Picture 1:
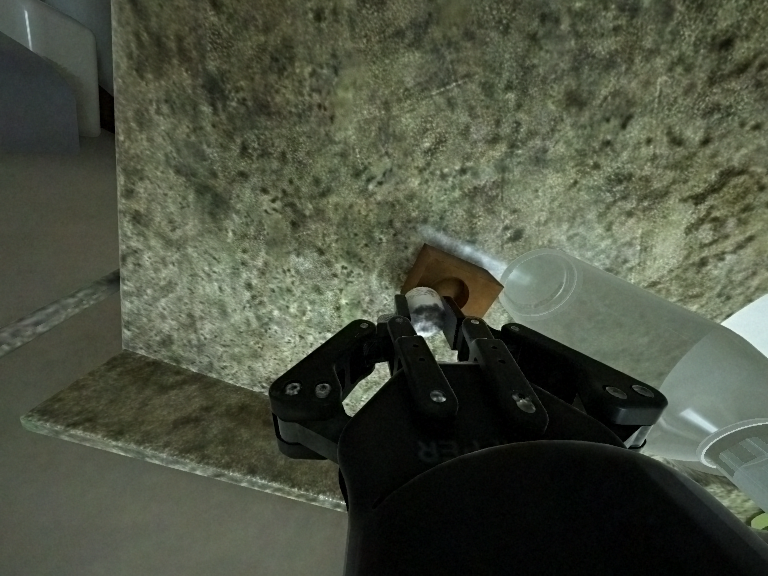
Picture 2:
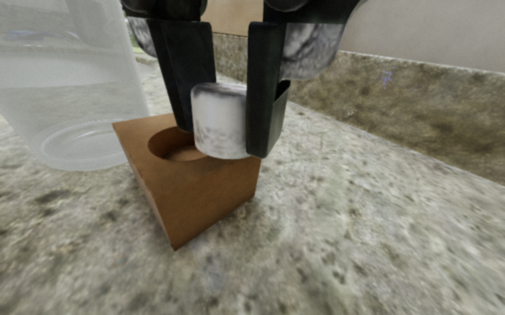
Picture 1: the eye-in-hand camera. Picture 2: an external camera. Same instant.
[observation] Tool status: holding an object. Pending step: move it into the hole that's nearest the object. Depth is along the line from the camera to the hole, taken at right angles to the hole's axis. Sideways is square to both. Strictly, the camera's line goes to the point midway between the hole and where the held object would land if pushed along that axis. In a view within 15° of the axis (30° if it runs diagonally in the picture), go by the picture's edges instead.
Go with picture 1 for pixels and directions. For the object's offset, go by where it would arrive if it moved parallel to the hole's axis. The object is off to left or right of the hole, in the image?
Left
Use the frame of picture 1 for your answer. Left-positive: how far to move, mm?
-19.9 mm
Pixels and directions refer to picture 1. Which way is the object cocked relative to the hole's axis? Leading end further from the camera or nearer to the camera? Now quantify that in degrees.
5° nearer
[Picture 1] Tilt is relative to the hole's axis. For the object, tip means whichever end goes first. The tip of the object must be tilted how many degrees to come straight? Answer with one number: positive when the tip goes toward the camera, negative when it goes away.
-5°
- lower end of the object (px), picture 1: (421, 303)
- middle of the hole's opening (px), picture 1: (447, 296)
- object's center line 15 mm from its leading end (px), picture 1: (424, 315)
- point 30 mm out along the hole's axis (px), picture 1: (457, 318)
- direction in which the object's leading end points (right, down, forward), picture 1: [-0.01, -0.49, 0.87]
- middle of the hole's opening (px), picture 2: (187, 140)
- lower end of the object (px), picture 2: (229, 141)
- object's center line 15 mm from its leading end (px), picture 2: (230, 107)
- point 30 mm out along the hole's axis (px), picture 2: (176, 67)
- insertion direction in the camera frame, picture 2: [-0.12, 0.80, 0.59]
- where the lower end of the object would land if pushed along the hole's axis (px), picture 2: (228, 148)
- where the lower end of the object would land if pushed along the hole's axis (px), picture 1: (420, 301)
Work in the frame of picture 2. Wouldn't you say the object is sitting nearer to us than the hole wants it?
Yes
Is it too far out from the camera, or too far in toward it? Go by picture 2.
Too far in toward the camera, 8.3 mm.
